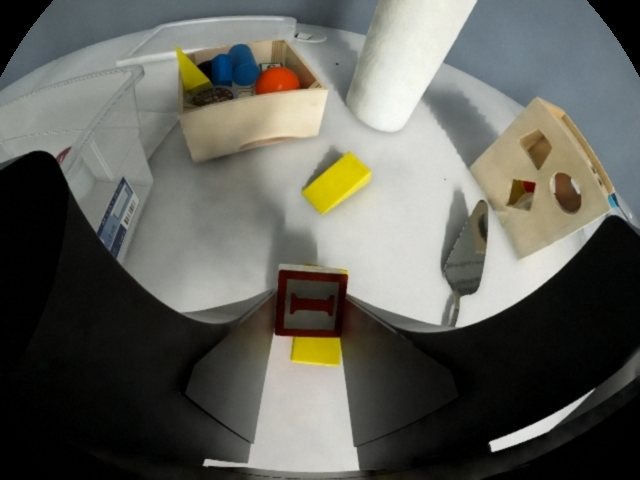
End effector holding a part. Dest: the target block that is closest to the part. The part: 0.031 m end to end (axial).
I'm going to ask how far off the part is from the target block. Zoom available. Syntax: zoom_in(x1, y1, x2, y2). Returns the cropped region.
zoom_in(190, 170, 400, 380)
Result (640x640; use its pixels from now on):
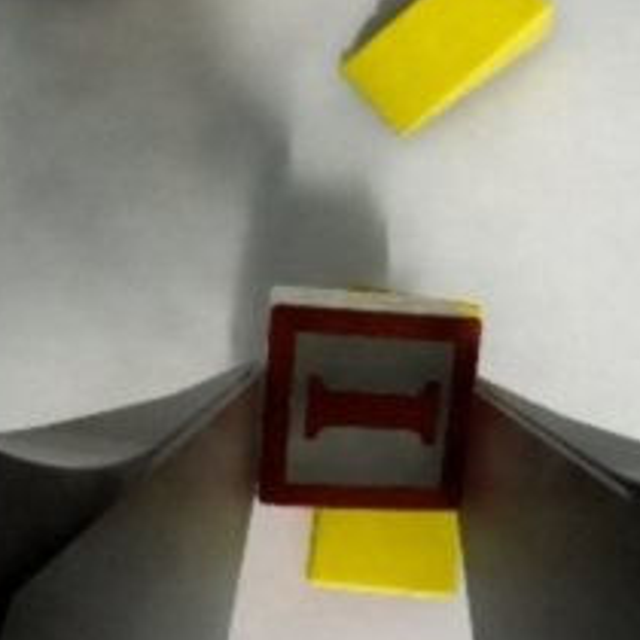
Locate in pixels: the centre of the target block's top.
[400, 440]
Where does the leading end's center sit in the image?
[348, 372]
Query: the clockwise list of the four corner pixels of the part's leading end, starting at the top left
[270, 284], [438, 297], [423, 454], [259, 445]
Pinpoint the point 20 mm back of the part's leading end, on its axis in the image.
[361, 400]
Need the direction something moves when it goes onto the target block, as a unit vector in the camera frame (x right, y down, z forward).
[-0.18, 0.38, 0.91]
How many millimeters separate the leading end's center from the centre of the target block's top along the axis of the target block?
Unclear when looking along the axis: roughly 0 to 16 mm. A side view would settle it.
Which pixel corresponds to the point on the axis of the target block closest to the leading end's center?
[411, 434]
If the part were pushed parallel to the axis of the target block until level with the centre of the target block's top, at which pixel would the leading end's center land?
[342, 383]
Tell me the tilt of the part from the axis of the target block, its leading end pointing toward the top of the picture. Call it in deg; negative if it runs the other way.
22.8
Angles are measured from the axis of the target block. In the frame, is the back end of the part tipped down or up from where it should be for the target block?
down
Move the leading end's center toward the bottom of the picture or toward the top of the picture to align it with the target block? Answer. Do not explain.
Down
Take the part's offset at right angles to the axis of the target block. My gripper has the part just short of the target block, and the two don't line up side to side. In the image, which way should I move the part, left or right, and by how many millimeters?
Right, 11.4 mm
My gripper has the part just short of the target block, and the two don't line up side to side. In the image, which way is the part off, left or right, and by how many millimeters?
Left, 11.4 mm
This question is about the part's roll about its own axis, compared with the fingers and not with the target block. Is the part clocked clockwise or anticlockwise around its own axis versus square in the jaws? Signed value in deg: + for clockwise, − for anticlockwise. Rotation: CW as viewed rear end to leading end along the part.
0.9
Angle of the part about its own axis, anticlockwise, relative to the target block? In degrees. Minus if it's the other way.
4.8
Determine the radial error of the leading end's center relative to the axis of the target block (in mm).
15.7
